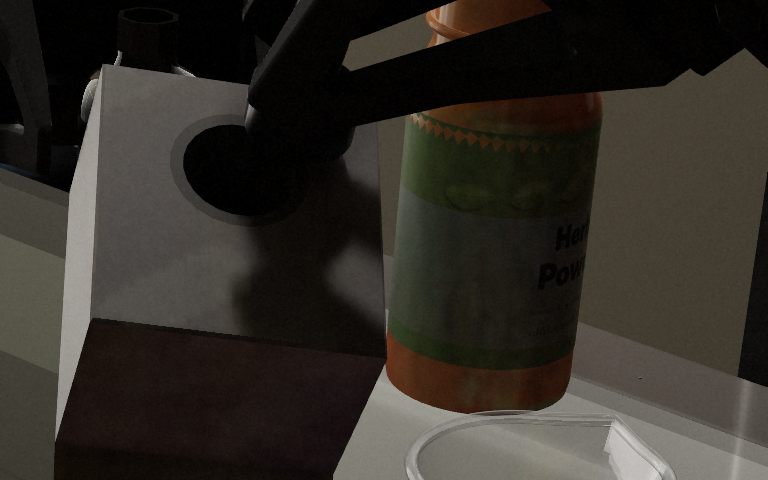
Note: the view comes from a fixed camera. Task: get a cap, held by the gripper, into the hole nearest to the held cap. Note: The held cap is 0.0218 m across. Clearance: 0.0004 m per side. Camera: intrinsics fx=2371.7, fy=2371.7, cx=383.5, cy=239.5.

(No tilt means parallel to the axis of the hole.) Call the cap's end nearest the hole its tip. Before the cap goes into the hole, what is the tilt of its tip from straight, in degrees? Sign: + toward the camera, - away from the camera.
+8°
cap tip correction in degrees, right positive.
-6
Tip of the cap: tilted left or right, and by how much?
Right by 6°
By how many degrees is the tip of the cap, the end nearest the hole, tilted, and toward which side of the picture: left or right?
6° to the right
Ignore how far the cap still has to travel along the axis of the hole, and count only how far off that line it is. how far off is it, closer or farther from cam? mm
farther, 10.7 mm
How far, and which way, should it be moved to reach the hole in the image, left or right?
8.2 mm left
